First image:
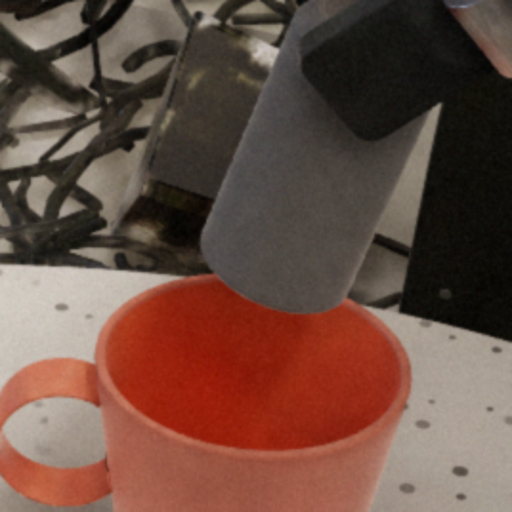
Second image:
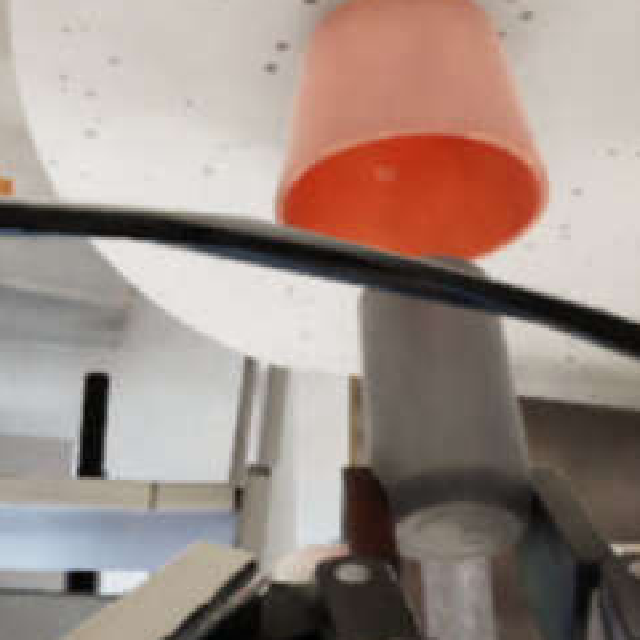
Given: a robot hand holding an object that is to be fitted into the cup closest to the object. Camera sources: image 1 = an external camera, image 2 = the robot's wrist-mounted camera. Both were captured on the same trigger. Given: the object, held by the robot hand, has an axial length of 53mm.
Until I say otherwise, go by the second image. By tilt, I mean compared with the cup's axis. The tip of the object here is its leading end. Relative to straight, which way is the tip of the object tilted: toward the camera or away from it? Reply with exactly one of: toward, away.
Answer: away
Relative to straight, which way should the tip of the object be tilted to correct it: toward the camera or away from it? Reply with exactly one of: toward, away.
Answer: toward
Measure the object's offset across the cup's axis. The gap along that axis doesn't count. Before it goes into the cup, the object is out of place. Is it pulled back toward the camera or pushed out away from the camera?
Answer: Pulled back
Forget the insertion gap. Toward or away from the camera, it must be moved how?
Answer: Away from the camera
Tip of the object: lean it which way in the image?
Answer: Right
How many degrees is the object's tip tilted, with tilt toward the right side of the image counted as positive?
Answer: -3°
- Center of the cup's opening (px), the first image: [253, 360]
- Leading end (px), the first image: [270, 273]
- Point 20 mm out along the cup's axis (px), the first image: [262, 268]
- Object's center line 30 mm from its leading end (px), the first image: [330, 135]
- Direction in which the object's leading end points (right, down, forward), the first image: [-0.33, 0.81, 0.48]
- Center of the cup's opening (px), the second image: [409, 212]
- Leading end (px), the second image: [425, 296]
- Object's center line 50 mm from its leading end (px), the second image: [454, 517]
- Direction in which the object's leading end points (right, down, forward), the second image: [-0.01, -0.80, 0.60]
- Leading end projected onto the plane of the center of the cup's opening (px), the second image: [420, 209]
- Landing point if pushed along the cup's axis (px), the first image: [260, 366]
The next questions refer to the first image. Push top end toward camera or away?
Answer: toward
